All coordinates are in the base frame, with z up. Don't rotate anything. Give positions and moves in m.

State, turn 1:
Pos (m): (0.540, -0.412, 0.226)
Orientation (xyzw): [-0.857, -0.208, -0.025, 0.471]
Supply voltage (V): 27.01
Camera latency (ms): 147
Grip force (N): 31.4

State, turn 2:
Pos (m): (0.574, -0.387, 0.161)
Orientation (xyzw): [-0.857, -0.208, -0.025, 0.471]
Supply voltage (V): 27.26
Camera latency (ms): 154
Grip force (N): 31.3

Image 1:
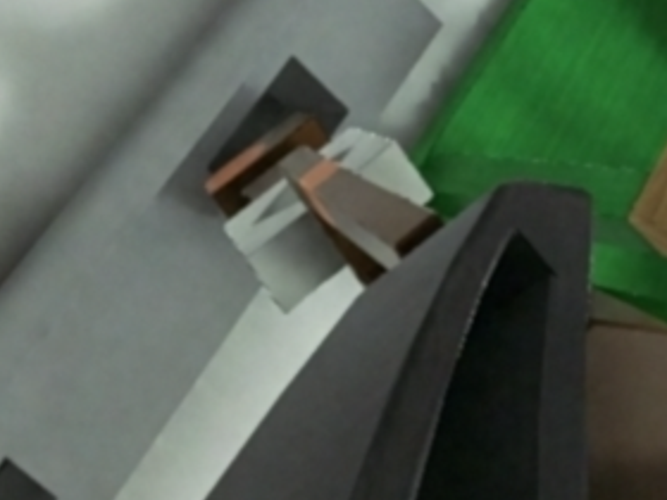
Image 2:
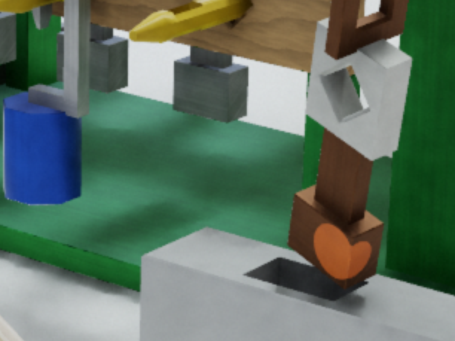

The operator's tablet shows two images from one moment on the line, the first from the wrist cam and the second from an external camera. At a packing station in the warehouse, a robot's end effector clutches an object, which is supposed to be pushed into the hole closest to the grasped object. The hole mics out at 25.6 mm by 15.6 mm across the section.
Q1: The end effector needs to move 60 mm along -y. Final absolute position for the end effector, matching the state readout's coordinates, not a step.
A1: (0.574, -0.447, 0.161)
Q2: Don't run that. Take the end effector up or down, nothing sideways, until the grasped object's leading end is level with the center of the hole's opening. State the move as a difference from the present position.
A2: (0.000, 0.000, -0.007)
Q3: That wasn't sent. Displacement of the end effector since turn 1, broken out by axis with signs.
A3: (0.034, 0.025, -0.065)
